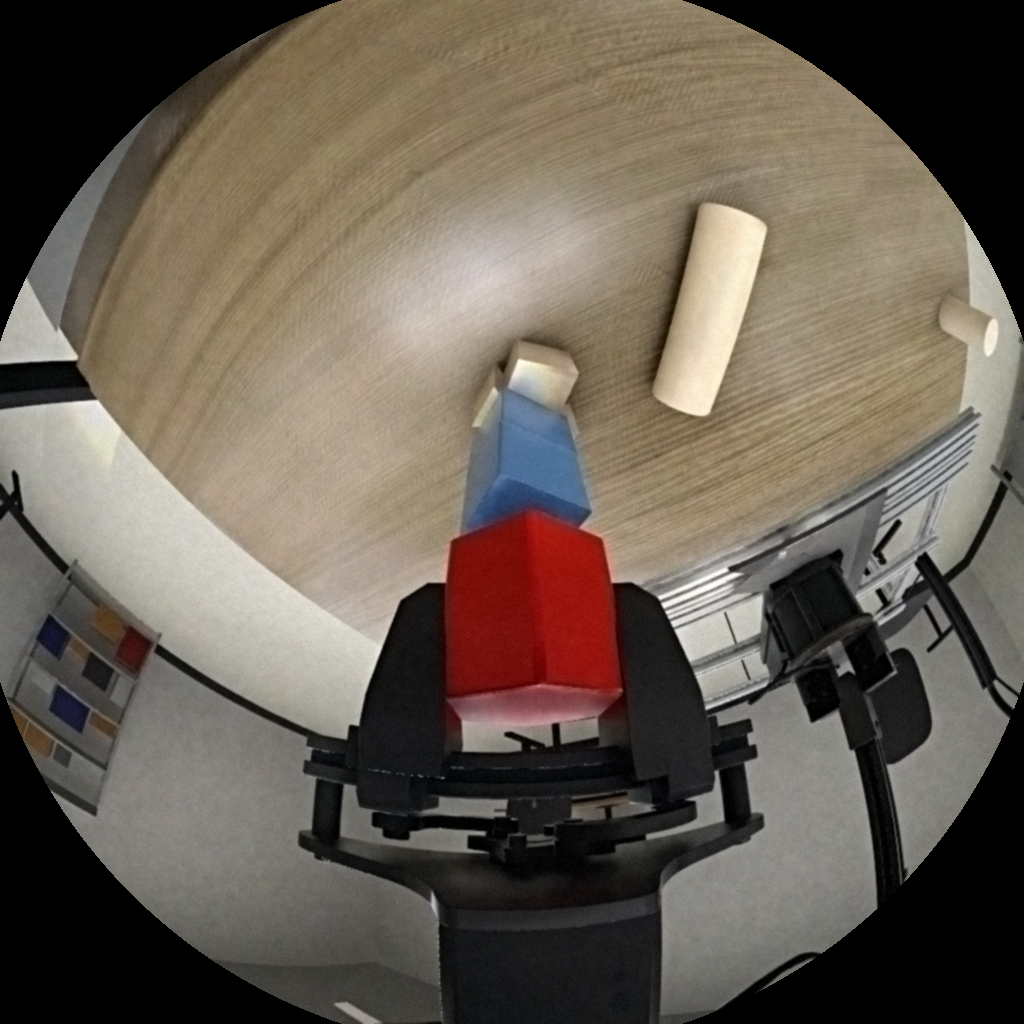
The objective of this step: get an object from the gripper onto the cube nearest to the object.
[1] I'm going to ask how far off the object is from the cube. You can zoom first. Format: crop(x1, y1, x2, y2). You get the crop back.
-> crop(340, 390, 750, 800)
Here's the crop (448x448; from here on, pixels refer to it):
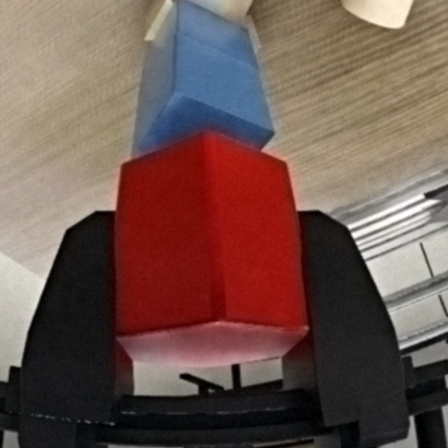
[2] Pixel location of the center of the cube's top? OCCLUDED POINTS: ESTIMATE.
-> (200, 151)
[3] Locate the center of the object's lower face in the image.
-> (203, 189)
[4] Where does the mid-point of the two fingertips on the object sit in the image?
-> (205, 236)
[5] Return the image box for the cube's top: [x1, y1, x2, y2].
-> [127, 90, 278, 199]
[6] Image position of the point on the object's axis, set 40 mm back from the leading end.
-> (210, 348)
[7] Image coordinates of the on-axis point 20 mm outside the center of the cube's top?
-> (203, 210)
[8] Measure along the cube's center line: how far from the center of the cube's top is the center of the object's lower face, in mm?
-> 11.9 mm
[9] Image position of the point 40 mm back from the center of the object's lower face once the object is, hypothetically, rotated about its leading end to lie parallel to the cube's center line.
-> (211, 342)
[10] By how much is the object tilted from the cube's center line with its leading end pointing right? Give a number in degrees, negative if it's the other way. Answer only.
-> 0
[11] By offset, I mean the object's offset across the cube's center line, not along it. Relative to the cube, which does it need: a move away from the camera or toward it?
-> toward
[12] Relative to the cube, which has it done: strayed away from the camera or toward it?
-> away
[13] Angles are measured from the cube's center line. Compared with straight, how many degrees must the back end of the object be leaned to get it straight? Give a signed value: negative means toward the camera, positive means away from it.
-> -7°
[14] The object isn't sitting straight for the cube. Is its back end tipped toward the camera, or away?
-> Away
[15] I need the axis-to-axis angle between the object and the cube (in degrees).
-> 7°
